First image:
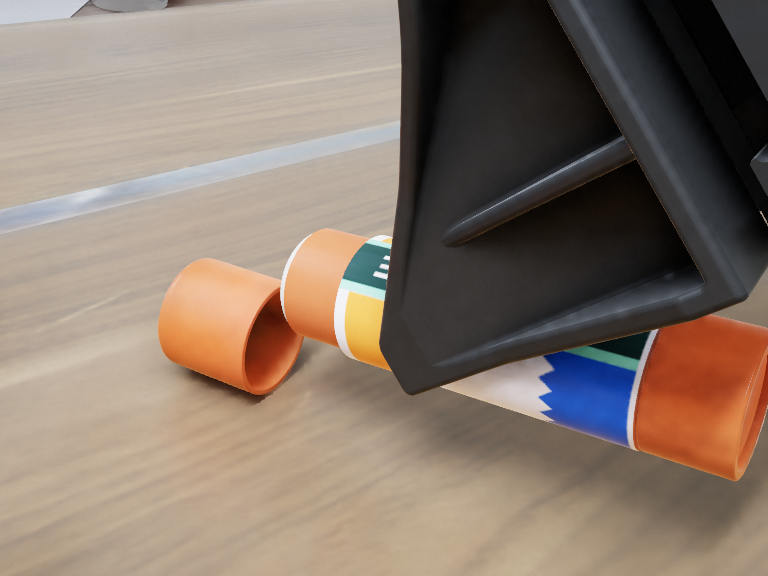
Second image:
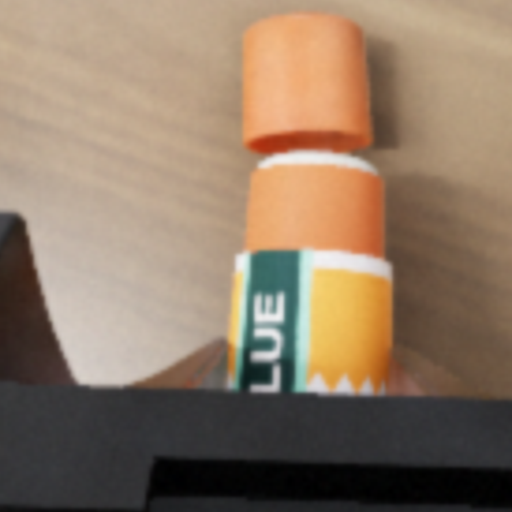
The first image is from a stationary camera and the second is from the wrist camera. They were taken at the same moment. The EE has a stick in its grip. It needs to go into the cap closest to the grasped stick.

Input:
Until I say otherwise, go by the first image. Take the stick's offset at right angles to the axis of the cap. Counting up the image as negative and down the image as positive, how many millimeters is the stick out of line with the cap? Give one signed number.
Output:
-15.3 mm

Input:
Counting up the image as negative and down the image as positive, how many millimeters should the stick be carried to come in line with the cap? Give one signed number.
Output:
+15.3 mm

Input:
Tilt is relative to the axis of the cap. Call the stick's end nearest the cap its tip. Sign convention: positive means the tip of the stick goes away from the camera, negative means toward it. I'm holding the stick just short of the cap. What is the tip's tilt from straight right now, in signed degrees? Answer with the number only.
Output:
7

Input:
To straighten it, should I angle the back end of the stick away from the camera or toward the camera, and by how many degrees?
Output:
Away from the camera, 7 degrees

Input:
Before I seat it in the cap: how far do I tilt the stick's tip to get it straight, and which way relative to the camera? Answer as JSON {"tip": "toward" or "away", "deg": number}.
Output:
{"tip": "toward", "deg": 7}

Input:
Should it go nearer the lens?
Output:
No

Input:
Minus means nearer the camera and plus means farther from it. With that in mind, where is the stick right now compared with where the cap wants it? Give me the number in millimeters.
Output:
-8.2 mm

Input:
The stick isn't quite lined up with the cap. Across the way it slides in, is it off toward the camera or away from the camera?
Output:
toward
